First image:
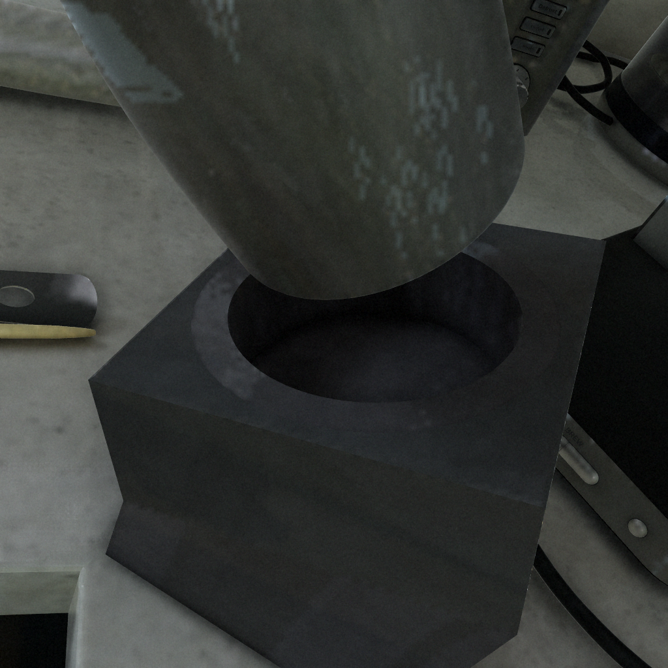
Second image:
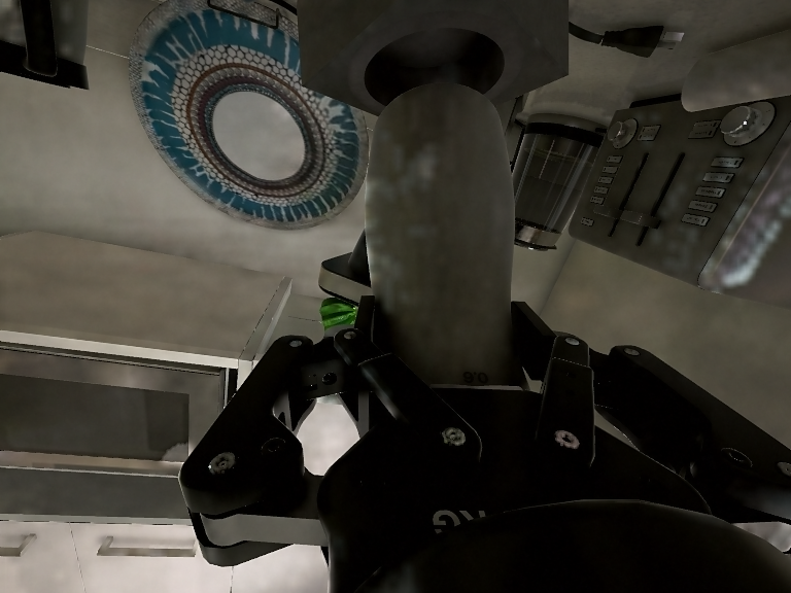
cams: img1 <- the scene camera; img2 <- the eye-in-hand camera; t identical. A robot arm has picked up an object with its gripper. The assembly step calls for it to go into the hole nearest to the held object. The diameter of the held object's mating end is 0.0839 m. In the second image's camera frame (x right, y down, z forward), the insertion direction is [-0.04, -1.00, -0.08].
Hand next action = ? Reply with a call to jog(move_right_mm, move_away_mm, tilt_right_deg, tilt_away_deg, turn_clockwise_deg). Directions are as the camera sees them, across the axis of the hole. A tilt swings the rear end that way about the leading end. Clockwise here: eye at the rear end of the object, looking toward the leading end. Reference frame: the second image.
jog(-0.6, -0.4, 0, 24, 0)
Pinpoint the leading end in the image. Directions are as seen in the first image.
(374, 190)
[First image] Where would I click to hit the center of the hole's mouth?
(373, 305)
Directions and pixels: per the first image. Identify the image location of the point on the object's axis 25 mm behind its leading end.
(339, 113)
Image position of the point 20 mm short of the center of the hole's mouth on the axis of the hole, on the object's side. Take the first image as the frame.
(374, 246)
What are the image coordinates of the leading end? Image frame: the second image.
(435, 139)
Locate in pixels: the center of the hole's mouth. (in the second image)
(432, 79)
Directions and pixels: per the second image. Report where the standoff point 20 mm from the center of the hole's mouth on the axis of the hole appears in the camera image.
(433, 112)
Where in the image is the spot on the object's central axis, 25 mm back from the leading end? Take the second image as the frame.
(436, 171)
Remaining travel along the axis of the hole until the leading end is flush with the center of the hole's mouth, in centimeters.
3.6 cm
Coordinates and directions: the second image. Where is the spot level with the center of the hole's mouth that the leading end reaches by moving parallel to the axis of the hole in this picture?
(433, 79)
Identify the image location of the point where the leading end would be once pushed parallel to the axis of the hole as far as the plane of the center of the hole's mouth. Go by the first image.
(373, 304)
